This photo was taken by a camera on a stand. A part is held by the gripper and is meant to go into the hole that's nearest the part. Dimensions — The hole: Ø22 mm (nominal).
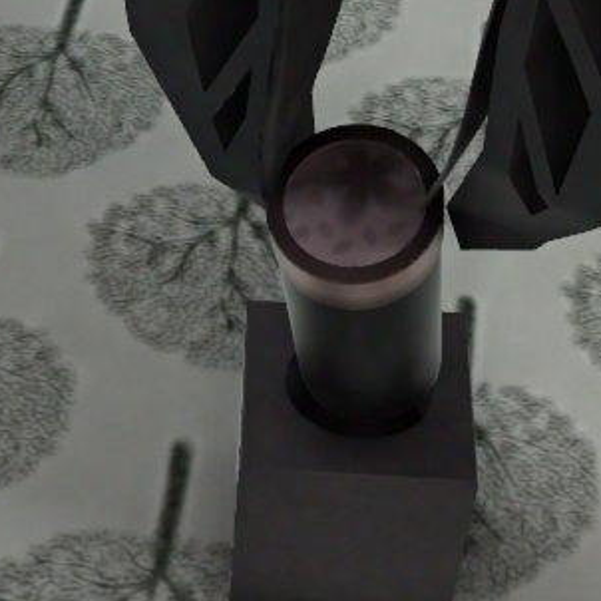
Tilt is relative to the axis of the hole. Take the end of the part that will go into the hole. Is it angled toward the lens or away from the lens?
Away from the lens
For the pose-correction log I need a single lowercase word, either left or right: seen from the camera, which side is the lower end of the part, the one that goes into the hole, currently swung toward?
right
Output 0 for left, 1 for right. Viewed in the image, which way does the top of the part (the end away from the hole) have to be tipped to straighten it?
1
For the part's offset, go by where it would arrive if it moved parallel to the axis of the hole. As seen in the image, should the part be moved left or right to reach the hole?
Left
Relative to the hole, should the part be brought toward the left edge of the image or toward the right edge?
It should be brought toward the left edge.
